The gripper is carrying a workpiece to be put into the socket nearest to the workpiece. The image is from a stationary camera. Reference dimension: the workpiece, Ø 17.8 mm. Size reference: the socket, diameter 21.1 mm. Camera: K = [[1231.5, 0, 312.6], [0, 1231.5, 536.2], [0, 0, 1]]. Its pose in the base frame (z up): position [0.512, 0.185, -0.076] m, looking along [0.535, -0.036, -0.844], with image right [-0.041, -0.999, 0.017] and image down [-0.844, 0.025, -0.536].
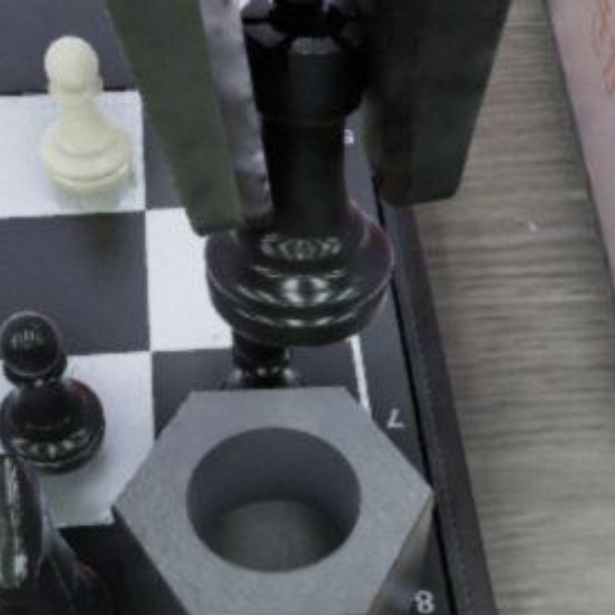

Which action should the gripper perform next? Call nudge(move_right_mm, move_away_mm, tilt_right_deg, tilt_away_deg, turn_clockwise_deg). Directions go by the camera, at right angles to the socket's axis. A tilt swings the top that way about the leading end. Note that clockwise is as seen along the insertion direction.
nudge(-2.6, -0.4, -1, -9, 0)
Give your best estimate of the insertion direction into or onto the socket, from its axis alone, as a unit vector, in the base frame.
[0.00, 0.00, -1.00]
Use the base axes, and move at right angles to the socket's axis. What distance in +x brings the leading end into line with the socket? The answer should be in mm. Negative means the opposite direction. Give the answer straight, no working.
0
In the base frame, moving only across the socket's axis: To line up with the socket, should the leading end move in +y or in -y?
+y
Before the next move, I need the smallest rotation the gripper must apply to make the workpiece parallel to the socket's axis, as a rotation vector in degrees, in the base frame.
[-2, -9, 0]
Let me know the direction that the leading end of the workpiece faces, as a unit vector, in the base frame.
[-0.16, 0.03, -0.99]
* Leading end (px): [297, 293]
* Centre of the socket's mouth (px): [273, 497]
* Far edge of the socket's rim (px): [273, 427]
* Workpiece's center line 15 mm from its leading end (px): [302, 154]
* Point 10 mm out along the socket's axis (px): [272, 447]
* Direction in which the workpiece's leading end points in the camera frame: [-0.04, 0.66, 0.75]
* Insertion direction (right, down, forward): [-0.02, 0.54, 0.84]
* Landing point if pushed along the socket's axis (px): [295, 494]
